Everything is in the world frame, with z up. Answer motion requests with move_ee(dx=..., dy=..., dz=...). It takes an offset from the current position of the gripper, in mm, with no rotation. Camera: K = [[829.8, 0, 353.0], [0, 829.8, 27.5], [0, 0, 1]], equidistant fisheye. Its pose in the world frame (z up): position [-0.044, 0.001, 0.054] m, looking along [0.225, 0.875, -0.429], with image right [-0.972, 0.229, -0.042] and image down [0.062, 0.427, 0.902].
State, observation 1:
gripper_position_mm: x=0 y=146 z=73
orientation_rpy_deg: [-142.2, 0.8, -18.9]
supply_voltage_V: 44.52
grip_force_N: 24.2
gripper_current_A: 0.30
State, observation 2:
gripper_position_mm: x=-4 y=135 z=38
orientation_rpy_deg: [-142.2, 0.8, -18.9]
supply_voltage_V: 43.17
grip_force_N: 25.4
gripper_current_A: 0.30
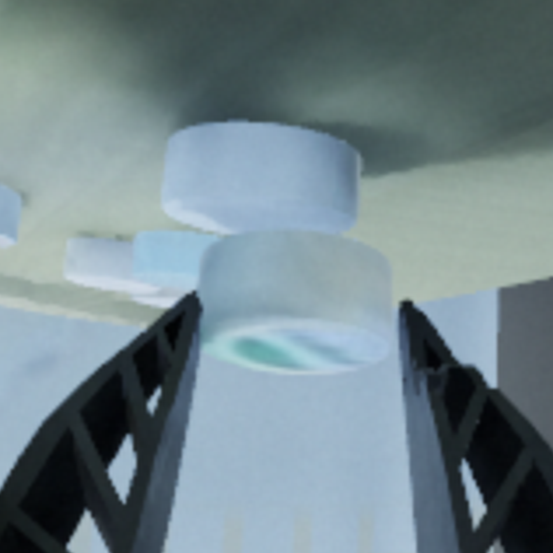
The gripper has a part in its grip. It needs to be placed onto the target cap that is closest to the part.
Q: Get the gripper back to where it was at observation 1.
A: move_ee(dx=4, dy=11, dz=35)
